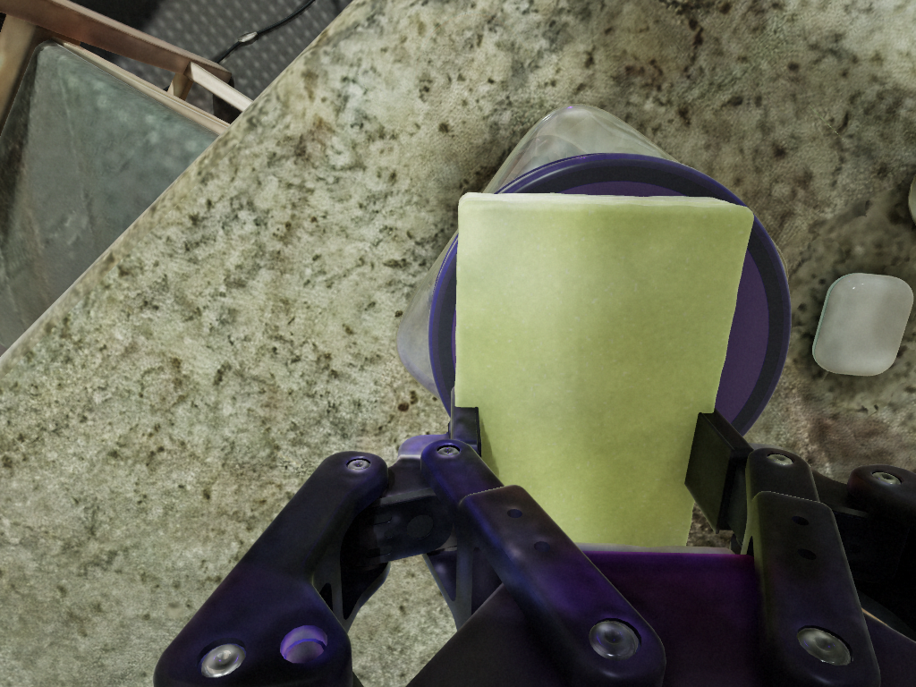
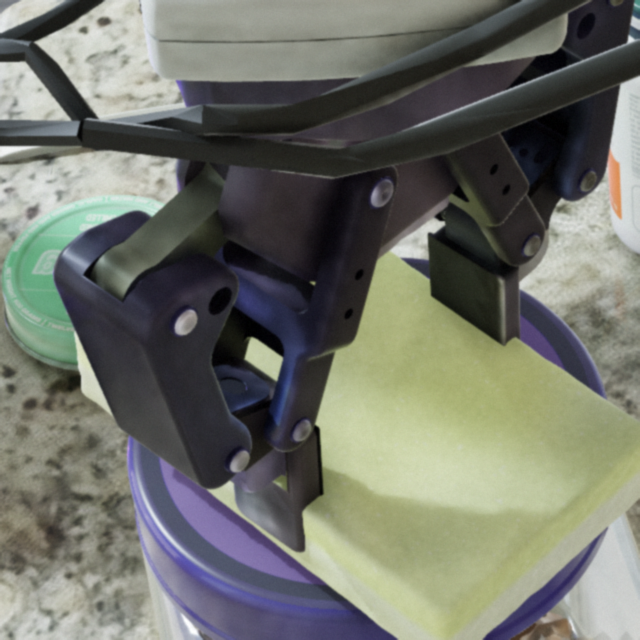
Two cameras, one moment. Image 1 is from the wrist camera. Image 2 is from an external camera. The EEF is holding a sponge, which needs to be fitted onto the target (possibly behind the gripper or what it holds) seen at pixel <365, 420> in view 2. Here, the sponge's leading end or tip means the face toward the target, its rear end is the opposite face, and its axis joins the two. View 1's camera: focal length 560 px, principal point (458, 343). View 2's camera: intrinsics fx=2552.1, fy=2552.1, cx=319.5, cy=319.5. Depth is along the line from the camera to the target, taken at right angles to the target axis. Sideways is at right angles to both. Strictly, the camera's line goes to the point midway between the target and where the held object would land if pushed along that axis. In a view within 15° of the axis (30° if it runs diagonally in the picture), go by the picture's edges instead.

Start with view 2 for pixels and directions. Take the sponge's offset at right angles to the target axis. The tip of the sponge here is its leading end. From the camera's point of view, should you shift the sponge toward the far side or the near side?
The far side

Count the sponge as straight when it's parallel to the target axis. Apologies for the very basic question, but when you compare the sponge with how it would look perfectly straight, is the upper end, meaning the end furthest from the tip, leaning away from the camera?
No

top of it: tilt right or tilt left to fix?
left

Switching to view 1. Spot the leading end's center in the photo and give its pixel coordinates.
(570, 390)

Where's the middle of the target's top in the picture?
(607, 343)

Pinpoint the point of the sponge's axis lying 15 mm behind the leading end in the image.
(579, 414)

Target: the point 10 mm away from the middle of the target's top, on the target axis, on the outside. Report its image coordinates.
(614, 352)

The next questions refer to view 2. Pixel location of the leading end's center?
(357, 440)

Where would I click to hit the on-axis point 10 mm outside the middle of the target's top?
(360, 392)

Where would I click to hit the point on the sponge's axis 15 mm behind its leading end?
(357, 397)

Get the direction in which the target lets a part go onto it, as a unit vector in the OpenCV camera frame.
[0.11, 0.70, 0.71]

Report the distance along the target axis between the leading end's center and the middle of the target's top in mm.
12.5 mm

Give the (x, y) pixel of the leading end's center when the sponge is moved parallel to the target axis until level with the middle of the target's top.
(363, 475)

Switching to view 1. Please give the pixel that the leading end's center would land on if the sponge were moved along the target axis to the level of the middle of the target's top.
(564, 377)
